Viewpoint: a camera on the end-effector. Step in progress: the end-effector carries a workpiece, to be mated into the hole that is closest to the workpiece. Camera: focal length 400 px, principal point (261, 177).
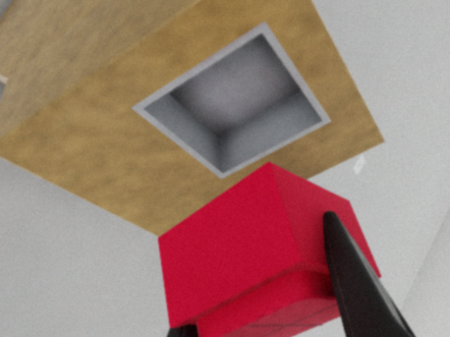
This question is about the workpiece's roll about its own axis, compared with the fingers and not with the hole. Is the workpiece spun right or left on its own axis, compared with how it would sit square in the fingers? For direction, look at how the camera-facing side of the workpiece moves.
left
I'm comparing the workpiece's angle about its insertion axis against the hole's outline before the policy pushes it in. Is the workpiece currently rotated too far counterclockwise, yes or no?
Yes.
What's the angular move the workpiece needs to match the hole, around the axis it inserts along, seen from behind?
10 degrees clockwise
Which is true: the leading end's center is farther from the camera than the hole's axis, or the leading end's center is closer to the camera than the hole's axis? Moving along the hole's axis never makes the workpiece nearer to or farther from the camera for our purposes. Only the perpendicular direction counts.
farther
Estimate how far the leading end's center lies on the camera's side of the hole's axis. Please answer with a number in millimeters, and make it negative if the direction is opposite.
-7
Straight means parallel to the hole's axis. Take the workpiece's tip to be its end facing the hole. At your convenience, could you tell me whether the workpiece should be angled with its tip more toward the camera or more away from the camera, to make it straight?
Away
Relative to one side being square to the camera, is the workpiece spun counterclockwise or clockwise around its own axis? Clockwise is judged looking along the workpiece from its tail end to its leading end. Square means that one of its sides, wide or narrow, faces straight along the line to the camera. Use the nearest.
counterclockwise
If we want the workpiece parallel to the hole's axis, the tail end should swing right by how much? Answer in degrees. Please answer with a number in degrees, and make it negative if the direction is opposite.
-4
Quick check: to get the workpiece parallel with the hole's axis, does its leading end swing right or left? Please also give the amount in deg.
right, 4 degrees
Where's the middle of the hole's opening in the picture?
(239, 115)
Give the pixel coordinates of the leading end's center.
(258, 218)
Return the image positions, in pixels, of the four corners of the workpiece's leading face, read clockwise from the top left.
(156, 237), (268, 160), (349, 200), (251, 255)
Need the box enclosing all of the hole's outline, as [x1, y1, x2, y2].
[142, 32, 322, 173]
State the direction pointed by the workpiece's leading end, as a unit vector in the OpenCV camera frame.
[-0.25, -0.82, 0.51]
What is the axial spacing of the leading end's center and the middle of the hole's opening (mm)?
26 mm
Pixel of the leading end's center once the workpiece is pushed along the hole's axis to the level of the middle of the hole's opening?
(241, 135)
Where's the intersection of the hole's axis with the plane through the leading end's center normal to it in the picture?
(256, 199)
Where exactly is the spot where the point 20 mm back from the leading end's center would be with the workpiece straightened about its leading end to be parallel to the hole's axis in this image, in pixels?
(275, 303)
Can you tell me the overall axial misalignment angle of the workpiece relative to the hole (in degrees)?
7 degrees
